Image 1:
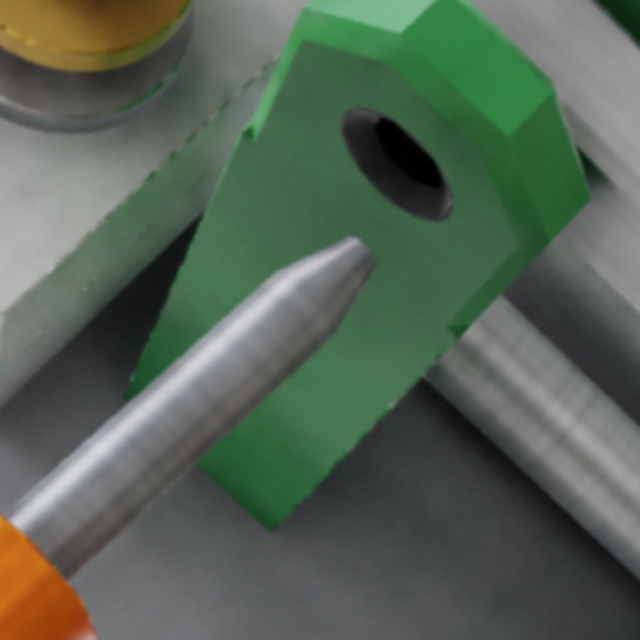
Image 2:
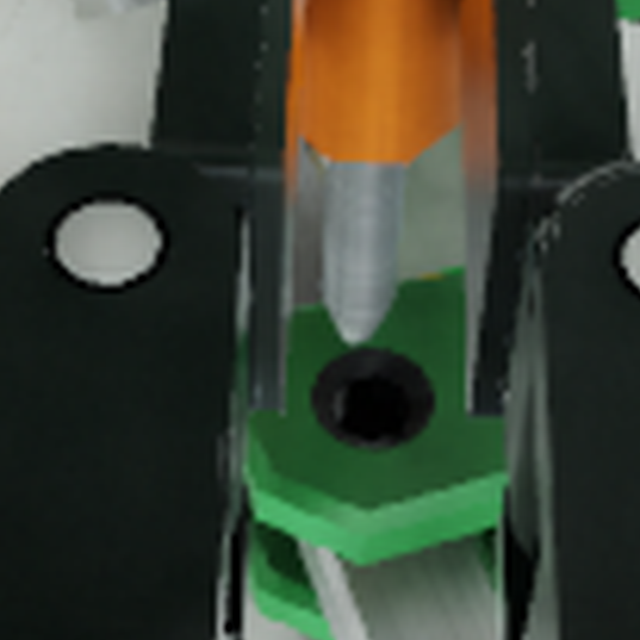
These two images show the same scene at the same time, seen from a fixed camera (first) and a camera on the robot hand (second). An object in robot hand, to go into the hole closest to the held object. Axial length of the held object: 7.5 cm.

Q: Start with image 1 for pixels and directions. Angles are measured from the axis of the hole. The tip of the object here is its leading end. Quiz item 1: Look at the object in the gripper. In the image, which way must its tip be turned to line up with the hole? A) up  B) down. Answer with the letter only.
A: A
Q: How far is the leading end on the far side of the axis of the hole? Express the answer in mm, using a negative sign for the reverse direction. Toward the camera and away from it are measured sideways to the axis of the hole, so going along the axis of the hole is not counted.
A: -1.0
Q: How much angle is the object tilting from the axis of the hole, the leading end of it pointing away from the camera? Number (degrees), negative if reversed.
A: +1
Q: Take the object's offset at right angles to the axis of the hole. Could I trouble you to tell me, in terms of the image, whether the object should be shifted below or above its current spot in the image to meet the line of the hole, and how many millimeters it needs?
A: Above, 2.6 mm
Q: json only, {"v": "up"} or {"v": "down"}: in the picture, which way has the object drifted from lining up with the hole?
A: {"v": "down"}
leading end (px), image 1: (361, 253)
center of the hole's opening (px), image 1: (397, 165)
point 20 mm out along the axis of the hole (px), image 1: (214, 347)
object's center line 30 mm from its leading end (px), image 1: (55, 530)
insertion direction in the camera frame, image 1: [0.61, -0.71, 0.36]
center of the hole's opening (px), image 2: (372, 398)
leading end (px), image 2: (356, 329)
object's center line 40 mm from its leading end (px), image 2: (373, 29)
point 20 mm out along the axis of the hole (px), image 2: (384, 264)
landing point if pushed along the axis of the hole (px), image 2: (353, 376)
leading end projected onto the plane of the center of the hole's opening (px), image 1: (426, 187)
